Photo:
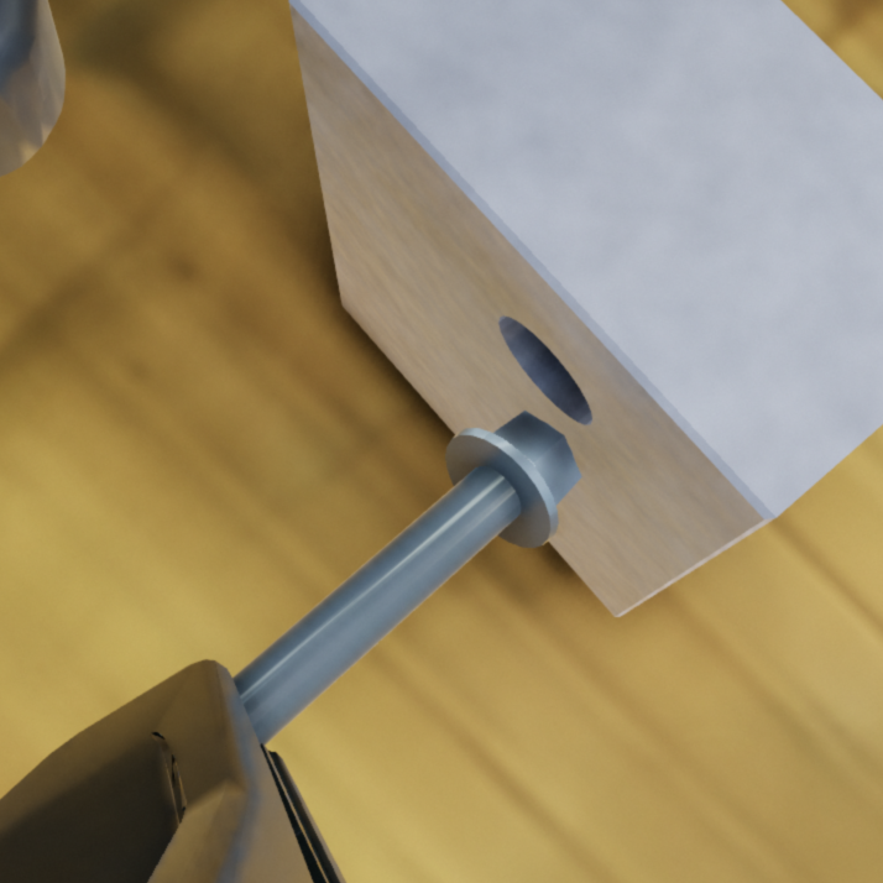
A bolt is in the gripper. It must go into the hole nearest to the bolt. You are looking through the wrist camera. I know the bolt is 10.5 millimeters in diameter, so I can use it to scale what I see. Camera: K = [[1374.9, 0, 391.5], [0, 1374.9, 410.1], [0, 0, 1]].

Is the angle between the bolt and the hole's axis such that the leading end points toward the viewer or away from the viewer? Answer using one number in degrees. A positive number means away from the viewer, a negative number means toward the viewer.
+20
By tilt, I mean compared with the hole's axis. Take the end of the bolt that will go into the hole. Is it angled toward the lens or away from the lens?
Away from the lens
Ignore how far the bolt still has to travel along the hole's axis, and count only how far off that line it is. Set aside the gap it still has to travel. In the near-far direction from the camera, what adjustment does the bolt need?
Move it farther from the camera.
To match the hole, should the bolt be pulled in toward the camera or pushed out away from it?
Pushed out
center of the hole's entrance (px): [544, 370]
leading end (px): [547, 447]
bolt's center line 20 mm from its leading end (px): [365, 607]
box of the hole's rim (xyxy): [498, 315, 592, 425]
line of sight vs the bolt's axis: 58°
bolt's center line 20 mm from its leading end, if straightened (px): [347, 615]
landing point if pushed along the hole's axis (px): [604, 399]
